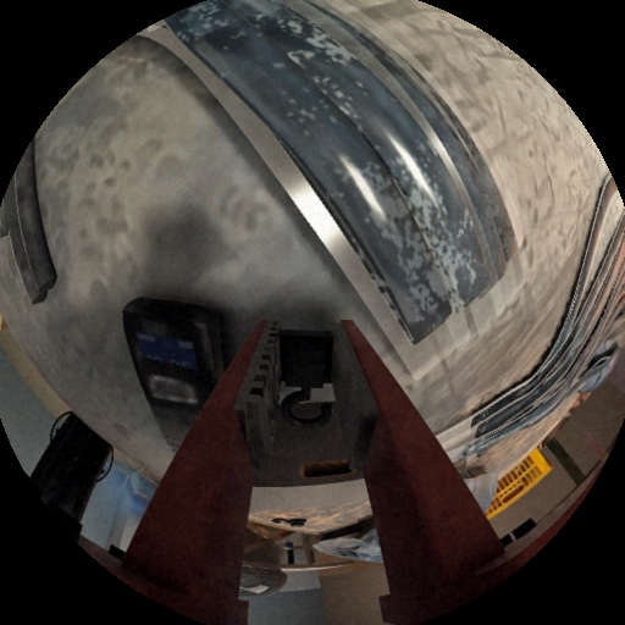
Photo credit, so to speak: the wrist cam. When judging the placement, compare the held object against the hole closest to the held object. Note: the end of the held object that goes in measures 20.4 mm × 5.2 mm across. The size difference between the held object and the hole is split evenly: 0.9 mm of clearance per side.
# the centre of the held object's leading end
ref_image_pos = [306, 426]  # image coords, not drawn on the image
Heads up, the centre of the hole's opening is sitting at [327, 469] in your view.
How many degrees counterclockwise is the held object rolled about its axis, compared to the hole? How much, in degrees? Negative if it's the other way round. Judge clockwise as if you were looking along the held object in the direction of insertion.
-9

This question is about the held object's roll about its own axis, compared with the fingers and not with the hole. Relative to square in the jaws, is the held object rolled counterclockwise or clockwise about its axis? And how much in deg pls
clockwise, 6°

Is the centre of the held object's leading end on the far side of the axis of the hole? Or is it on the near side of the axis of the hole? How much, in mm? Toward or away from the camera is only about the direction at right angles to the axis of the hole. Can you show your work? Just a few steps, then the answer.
Leading end at [306, 426], hole at [327, 469]
Gap along the axis ≈ 16.5 mm
Pushed straight in, it lands at [306, 447]
Its miss has a component of 20.4 px to the far side
Scale that way ≈ 1.83 px/mm
Offset = 20.4 / 1.83 = 11.1 mm
Answer: far side, 11.1 mm

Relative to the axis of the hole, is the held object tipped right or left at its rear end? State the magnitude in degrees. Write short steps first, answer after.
Leading end at [306, 426]
30 mm back along its center line: [305, 369]
If it were straight, that would be at [306, 371]
The difference has a component of 0.6 px left
At about 3.01 px/mm, that's 0.6 / 3.01 = 0.2 mm
Its rear end leans asin(0.2 / 30) = 0° that way
Answer: 0°

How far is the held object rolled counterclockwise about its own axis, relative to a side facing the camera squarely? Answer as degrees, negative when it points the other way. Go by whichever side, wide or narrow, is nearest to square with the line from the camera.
-5

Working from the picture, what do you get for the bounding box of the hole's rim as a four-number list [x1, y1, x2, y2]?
[302, 459, 353, 477]

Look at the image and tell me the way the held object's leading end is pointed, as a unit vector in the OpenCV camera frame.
[-0.01, 0.93, 0.37]
